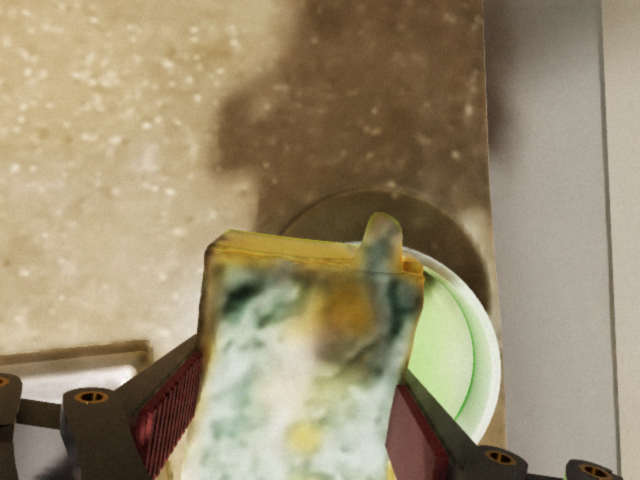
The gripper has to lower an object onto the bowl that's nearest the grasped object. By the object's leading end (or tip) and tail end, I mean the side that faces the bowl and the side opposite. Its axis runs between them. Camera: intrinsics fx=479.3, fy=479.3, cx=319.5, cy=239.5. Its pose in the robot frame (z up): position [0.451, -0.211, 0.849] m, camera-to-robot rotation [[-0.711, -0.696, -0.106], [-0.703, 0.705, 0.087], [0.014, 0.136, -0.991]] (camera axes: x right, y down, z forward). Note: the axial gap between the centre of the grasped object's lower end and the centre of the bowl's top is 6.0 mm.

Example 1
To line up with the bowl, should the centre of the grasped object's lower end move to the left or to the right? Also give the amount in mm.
right, 24.9 mm

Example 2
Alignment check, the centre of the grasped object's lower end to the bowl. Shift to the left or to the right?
right

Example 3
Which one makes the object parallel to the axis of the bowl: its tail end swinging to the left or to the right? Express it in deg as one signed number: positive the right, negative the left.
1

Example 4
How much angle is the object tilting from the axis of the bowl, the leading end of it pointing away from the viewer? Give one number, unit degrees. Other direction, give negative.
0

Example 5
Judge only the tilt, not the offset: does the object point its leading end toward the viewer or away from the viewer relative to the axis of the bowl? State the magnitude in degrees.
0 degrees

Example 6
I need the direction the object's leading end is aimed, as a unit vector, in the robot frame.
[-0.01, -0.01, -1.00]

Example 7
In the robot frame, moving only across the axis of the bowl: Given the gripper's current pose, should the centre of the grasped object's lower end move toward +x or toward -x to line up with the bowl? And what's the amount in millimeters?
-x, 28.0 mm

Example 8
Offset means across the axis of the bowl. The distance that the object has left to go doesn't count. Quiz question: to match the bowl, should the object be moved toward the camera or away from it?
Away from it

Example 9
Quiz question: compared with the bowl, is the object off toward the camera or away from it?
Toward it
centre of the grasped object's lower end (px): [302, 355]
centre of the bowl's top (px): [364, 378]
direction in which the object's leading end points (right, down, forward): [0.00, -0.13, 0.99]
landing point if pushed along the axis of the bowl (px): [302, 349]
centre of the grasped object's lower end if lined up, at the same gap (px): [366, 384]
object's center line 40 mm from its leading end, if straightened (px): [299, 400]
